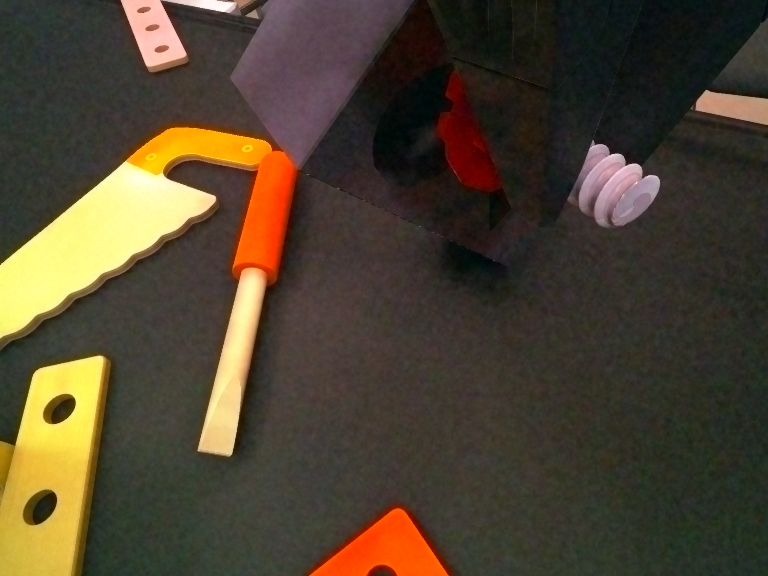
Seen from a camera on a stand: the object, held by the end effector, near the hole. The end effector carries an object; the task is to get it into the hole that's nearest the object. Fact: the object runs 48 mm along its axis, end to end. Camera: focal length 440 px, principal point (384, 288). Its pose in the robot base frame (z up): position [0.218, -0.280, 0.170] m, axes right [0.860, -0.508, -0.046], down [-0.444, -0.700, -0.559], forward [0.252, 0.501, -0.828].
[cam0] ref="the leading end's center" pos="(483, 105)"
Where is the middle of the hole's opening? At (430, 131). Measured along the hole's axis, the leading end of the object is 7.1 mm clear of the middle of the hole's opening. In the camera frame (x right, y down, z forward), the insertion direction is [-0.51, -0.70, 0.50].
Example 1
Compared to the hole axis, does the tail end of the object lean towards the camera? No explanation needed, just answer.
Yes
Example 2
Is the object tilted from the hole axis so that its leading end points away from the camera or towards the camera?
Away
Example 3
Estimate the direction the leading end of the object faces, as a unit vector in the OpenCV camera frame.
[-0.39, -0.64, 0.67]
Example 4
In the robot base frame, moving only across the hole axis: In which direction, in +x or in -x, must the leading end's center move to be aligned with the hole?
-x
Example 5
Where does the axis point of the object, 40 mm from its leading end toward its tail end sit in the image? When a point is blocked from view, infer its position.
(599, 183)
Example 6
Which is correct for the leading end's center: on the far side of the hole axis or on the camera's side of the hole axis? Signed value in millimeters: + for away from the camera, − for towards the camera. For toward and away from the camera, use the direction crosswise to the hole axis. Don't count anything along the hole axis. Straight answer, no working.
2
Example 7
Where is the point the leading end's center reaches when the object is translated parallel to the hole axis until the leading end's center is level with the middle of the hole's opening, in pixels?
(466, 92)
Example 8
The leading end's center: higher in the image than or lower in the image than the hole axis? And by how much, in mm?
Higher, 13 mm
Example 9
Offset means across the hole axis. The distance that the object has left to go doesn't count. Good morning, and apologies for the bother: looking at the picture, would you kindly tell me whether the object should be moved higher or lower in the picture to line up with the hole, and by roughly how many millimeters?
Lower, by 13 mm
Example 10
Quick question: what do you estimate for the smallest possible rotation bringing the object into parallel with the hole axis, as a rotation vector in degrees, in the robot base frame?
[10, 0, 7]
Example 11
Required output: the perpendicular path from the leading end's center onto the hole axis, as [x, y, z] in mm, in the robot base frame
[-10.6, 0.0, -7.2]
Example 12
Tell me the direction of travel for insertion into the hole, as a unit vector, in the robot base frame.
[0.00, 1.00, 0.00]
